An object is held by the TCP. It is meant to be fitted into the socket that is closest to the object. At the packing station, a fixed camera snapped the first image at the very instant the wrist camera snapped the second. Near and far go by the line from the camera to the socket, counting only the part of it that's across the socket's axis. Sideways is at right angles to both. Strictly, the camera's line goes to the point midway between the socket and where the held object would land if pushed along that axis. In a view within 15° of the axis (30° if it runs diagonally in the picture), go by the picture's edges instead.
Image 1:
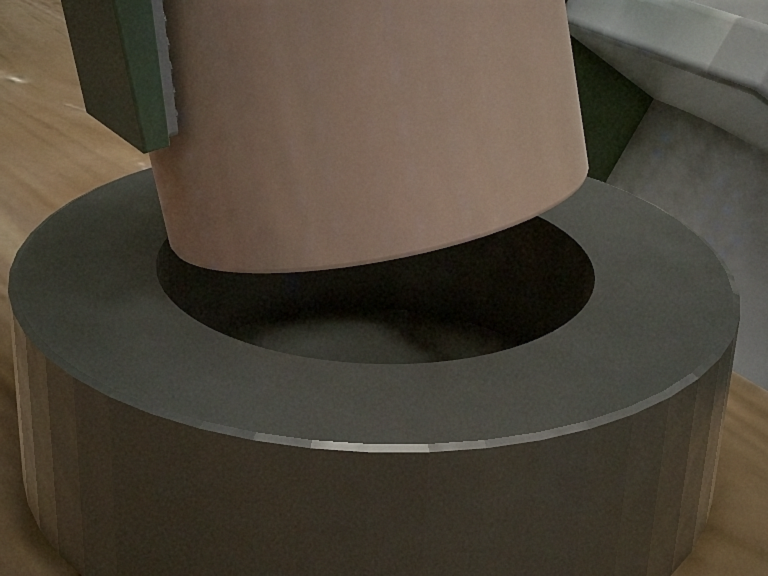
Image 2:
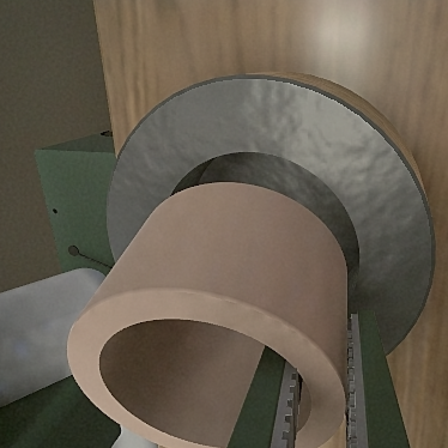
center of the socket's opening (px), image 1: (376, 260)
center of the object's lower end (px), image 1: (378, 202)
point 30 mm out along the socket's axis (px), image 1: (381, 108)
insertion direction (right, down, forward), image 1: [-0.03, 0.90, 0.43]
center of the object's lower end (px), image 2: (241, 272)
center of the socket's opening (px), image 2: (254, 254)
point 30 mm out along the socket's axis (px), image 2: (227, 293)
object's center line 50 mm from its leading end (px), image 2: (203, 393)
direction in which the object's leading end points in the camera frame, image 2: [0.14, -0.57, 0.81]
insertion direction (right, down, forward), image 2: [0.25, -0.36, 0.90]
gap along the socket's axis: 10.3 mm
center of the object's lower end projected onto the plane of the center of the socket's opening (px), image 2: (250, 260)
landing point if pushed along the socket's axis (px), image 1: (376, 252)
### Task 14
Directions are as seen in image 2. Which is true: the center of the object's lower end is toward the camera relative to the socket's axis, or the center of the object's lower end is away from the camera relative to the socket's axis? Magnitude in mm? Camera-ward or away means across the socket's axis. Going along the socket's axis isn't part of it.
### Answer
away, 3.7 mm
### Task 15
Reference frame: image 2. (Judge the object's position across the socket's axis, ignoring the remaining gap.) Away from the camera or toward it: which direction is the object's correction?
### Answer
Toward the camera.
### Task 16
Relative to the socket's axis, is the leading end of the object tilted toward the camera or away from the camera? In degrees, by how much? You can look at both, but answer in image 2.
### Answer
toward, 8 degrees
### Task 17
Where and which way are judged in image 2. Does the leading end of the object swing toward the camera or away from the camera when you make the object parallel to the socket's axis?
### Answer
away
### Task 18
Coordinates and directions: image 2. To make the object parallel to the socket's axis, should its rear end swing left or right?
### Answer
left
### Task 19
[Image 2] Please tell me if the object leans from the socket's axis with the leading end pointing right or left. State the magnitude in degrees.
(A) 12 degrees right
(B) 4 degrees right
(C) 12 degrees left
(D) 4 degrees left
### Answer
C
